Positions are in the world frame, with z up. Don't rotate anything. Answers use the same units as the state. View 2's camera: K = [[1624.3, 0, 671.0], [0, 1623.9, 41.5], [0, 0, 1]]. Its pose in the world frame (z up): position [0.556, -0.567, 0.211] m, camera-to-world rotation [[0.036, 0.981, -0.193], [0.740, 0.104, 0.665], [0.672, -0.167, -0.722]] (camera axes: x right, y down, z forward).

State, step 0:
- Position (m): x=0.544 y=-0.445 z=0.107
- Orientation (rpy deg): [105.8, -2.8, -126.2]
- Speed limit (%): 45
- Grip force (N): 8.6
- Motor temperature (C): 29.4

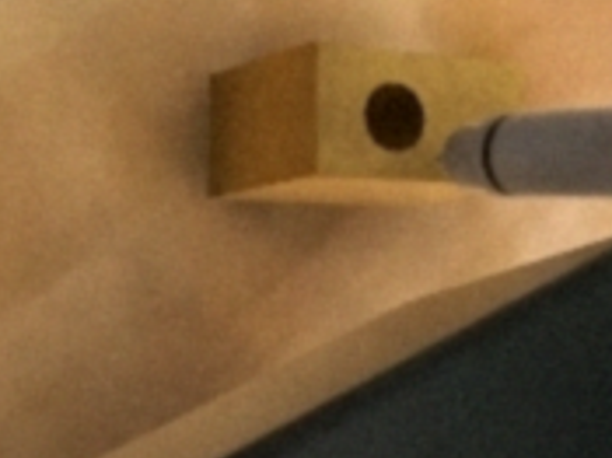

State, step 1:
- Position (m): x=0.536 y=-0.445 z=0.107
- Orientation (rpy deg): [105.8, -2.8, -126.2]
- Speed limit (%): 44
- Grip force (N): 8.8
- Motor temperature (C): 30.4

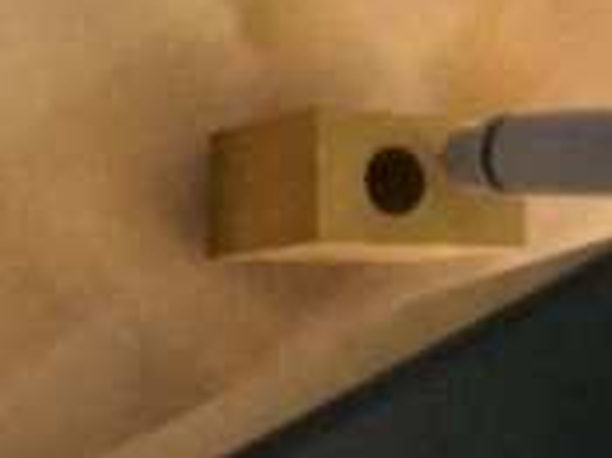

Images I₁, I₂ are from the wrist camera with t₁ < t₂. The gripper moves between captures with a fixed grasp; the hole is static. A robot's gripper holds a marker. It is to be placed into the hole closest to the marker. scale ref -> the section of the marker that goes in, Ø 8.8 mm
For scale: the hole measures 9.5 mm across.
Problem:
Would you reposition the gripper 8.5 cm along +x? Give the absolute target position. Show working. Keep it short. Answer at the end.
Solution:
Now at x=0.536 y=-0.445 z=0.107
Move by x=0.085 y=0.000 z=0.000
x: 0.536 + 0.085 = 0.621
y: -0.445 + 0.000 = -0.445
z: 0.107 + 0.000 = 0.107
Answer: x=0.621 y=-0.445 z=0.107
